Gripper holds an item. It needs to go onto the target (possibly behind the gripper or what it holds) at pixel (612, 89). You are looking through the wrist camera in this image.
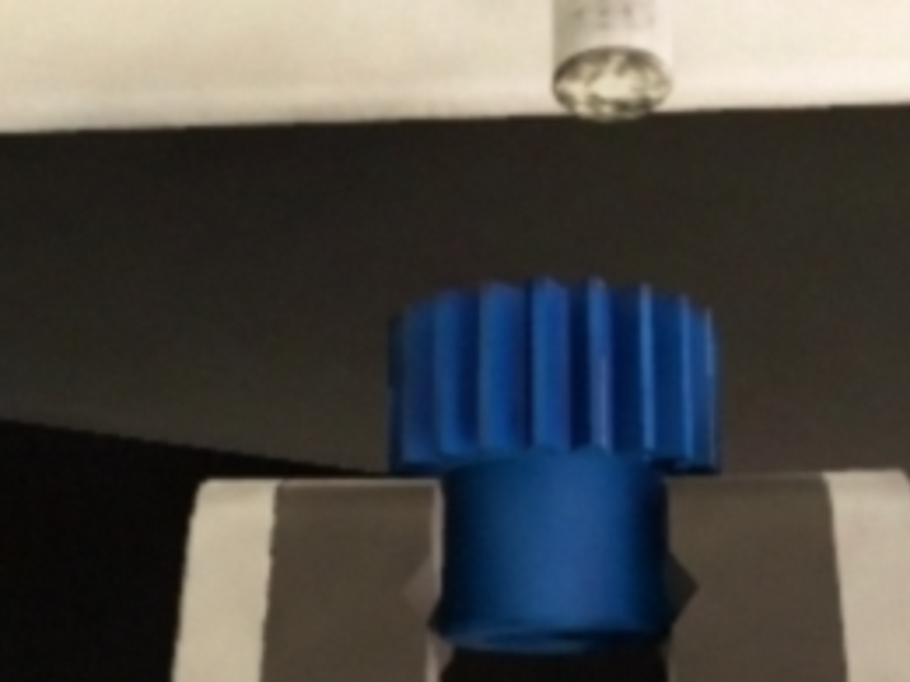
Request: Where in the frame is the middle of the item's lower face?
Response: [551, 328]

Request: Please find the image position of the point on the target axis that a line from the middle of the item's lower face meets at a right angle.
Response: [617, 239]

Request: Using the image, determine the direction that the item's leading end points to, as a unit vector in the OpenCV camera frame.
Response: [0.00, -0.96, 0.27]

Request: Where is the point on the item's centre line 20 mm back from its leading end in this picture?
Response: [553, 627]

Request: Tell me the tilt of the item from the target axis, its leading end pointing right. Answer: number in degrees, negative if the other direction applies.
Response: 1

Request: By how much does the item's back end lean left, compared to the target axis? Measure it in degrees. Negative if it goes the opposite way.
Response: 1

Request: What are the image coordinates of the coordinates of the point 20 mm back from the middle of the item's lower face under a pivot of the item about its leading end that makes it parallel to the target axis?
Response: [557, 617]

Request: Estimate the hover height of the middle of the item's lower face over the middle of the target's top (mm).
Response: 10.8 mm

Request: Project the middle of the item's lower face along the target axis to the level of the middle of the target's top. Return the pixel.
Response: [548, 189]

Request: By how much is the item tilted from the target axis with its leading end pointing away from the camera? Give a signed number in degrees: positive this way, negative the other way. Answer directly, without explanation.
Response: -9

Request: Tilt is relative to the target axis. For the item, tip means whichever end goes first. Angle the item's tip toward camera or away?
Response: away

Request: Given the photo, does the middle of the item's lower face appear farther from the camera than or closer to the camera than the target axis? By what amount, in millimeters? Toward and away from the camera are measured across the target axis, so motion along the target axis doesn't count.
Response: farther, 11.9 mm

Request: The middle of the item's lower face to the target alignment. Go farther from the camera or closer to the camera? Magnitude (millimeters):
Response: closer, 11.9 mm

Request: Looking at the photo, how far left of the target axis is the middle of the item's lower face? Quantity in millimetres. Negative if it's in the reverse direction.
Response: 4.4

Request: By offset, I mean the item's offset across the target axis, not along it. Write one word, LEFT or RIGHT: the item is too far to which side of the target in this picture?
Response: LEFT
